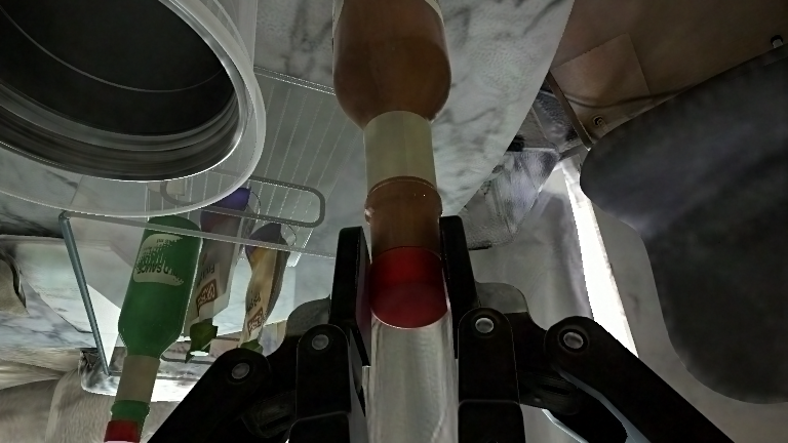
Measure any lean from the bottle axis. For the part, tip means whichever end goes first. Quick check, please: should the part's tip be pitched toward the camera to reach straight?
Yes
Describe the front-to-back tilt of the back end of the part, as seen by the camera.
Leaning toward the camera
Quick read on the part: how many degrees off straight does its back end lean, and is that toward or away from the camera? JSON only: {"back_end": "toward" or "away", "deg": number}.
{"back_end": "toward", "deg": 12}
